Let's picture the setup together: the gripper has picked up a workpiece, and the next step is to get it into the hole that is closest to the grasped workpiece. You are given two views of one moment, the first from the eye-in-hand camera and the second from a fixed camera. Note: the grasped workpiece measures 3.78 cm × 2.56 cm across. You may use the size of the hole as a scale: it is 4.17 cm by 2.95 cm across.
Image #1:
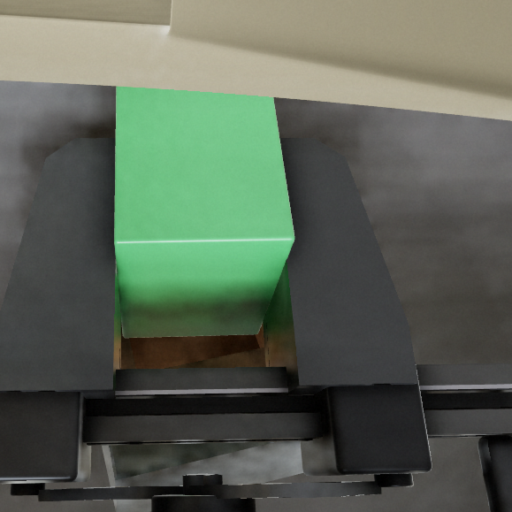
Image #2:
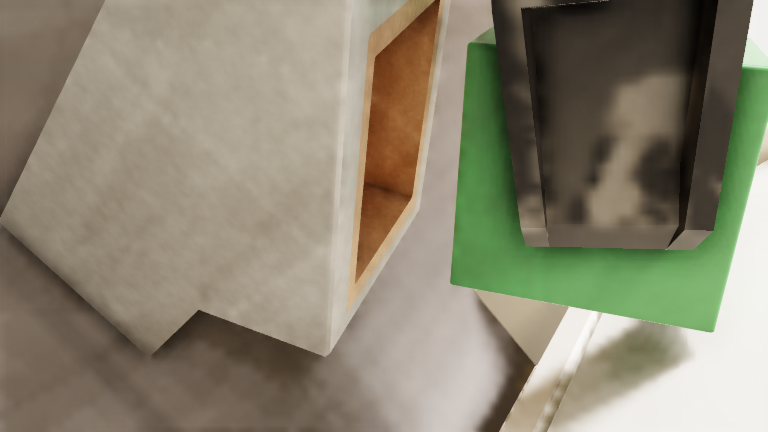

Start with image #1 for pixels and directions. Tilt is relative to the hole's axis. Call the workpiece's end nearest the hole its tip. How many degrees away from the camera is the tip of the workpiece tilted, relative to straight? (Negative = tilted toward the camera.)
8.2°

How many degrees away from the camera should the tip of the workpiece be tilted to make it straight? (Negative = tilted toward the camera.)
-8.2°

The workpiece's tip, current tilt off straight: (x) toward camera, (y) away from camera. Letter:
y

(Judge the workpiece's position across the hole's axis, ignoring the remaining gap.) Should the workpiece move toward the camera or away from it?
away

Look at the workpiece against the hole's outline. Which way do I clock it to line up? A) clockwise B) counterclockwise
B

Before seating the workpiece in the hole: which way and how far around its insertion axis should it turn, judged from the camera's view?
counterclockwise 11.2°

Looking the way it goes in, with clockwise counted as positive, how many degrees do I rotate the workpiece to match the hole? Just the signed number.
-11.2
